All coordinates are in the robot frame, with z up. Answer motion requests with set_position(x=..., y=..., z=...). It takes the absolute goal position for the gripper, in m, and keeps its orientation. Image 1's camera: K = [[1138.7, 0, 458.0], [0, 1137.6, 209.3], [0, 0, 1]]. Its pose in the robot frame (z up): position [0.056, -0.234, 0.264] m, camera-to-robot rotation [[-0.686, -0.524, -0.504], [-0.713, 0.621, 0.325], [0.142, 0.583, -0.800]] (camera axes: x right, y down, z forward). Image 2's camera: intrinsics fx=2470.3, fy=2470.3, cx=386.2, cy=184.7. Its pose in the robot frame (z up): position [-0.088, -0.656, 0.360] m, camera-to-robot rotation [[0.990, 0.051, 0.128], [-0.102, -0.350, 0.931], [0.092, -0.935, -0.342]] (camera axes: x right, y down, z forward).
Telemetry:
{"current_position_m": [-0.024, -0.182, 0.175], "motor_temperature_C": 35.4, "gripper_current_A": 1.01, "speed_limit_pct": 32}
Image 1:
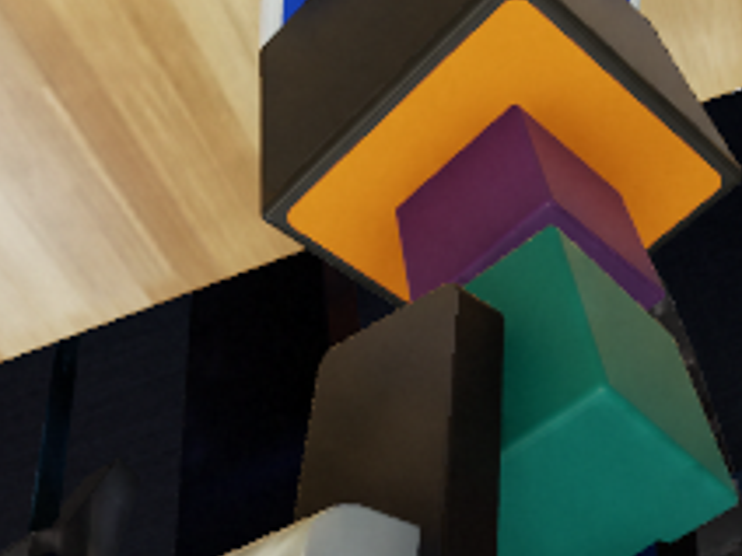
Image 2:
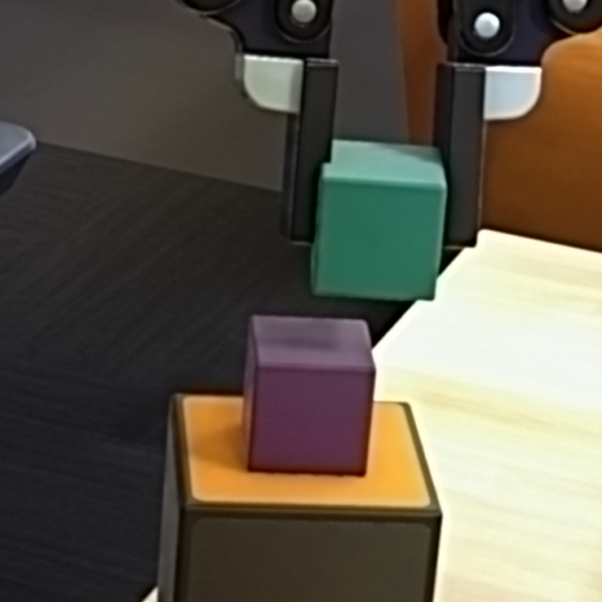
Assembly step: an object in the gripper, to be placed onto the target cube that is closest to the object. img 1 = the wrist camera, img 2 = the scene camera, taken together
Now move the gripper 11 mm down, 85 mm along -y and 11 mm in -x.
set_position(x=-0.035, y=-0.267, z=0.164)
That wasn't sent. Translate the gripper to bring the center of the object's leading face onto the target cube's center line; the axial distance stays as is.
set_position(x=-0.035, y=-0.179, z=0.175)
